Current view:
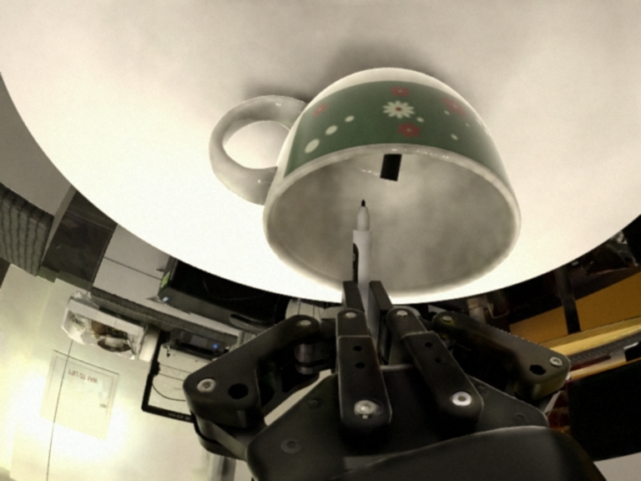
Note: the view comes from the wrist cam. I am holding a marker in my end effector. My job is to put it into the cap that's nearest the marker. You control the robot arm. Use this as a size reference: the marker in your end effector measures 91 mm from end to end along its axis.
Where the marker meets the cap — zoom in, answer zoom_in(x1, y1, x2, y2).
zoom_in(310, 170, 420, 280)
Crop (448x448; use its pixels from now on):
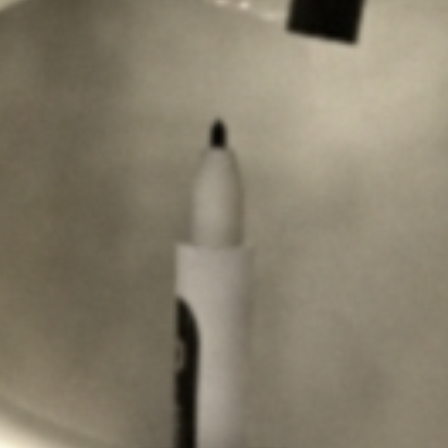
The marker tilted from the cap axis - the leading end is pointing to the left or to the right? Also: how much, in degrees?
Left, 10°
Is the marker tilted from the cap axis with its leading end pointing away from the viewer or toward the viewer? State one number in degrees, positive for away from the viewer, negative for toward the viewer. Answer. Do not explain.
4
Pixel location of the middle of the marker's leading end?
(218, 116)
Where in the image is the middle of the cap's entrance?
(320, 39)
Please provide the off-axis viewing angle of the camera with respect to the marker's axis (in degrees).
89°
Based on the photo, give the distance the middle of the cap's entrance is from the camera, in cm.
17.9 cm
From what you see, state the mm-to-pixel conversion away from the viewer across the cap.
0.2
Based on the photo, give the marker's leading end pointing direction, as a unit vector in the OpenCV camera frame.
[0.01, -0.99, -0.12]
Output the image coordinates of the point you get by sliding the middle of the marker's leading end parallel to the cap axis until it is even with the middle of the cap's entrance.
(235, 21)
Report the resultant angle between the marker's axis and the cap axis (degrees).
11°
